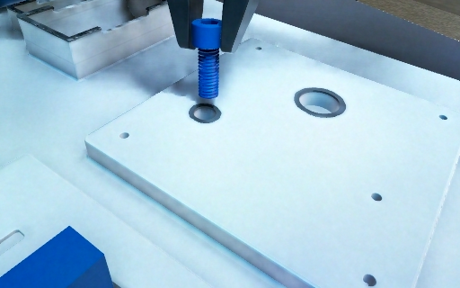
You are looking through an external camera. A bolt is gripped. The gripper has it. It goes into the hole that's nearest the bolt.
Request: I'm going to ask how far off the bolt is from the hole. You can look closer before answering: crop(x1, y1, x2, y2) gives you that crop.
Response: crop(140, 0, 290, 150)
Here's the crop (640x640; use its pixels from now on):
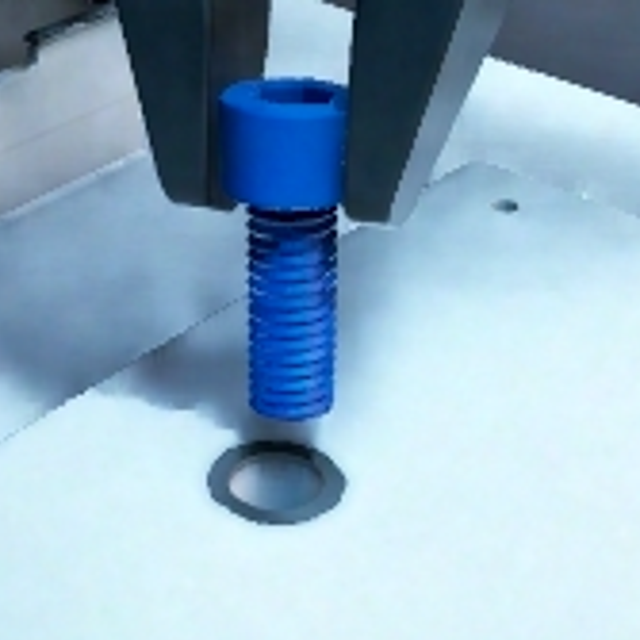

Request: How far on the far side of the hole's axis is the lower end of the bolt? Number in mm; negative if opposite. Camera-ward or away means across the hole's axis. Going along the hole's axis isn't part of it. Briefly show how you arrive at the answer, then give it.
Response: Leading end at (291, 405), hole at (276, 481)
Gap along the axis ≈ 5.3 mm
Pushed straight in, it lands at (290, 452)
Its miss has a component of 28.5 px away from the camera
Scale that way ≈ 6.35 px/mm
Offset = 28.5 / 6.35 = 4.5 mm
Answer: 4.5

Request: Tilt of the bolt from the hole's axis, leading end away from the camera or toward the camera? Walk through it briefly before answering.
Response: Leading end at (291, 405)
20 mm back along its center line: (292, 188)
If it were straight, that would be at (296, 203)
The difference has a component of 17.9 px away from the camera
At about 5.46 px/mm, that's 17.9 / 5.46 = 3.3 mm
Its rear end leans asin(3.3 / 20) = 9° that way, so its leading end points toward the camera
Answer: Toward
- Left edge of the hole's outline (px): (228, 479)
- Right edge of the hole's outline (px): (325, 482)
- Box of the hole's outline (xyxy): [228, 453, 324, 510]
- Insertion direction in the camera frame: [-0.06, 0.75, 0.66]
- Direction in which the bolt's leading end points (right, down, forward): [-0.04, 0.85, 0.53]
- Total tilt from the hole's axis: 10 deg
